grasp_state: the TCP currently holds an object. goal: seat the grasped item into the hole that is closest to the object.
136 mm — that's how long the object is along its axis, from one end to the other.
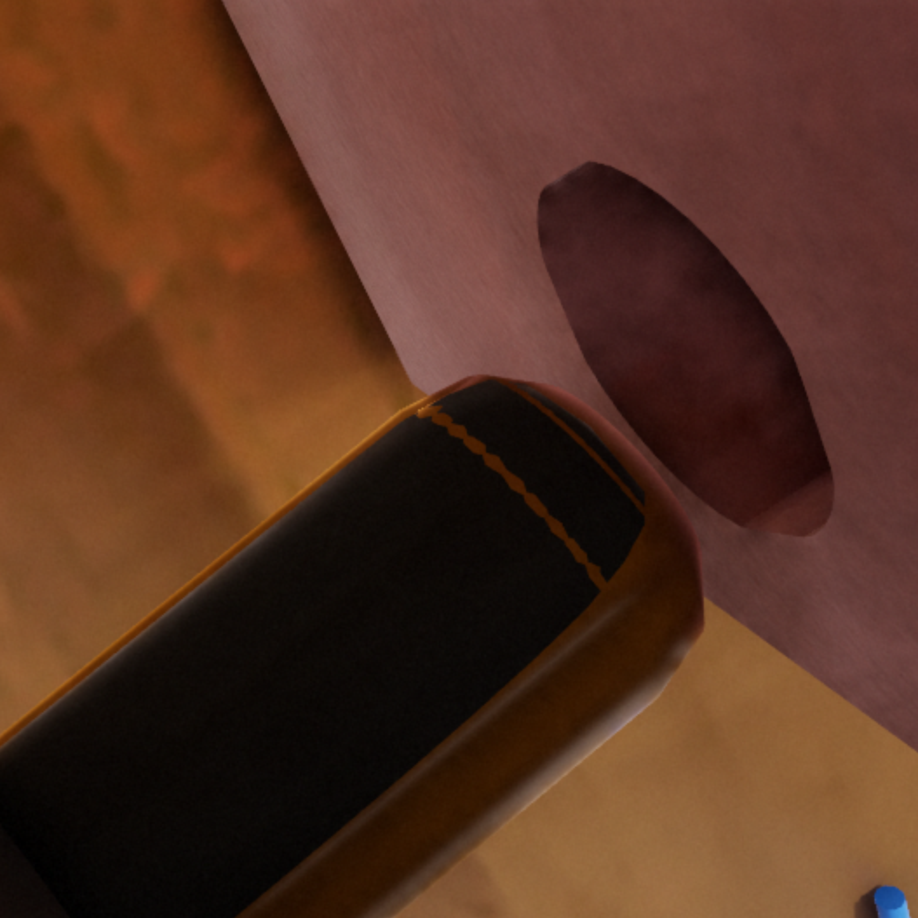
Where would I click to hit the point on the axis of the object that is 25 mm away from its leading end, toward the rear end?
x=166, y=842

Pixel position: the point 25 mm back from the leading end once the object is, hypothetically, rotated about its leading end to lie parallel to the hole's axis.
x=125, y=785

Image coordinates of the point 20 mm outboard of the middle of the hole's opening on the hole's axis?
x=256, y=621

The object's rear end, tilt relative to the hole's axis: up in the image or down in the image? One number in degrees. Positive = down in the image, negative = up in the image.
7

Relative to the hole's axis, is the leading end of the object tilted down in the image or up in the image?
Up

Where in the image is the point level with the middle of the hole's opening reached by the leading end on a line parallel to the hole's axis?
x=689, y=424

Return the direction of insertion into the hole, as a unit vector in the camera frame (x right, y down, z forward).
[0.84, -0.54, 0.02]

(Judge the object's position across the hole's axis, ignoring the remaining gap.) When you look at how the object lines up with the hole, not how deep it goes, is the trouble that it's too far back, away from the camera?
Yes

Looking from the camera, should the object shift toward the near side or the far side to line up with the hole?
Near side

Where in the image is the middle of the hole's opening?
x=670, y=356

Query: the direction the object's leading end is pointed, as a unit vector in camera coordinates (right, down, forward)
[0.77, -0.63, 0.02]

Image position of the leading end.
x=623, y=466

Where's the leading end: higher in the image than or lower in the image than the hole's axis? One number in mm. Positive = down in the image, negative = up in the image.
2.8

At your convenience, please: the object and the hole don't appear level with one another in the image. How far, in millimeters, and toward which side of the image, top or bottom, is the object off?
Toward the bottom, 2.8 mm

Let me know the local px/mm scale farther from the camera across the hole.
9.6

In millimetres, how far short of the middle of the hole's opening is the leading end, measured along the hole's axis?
3.4 mm
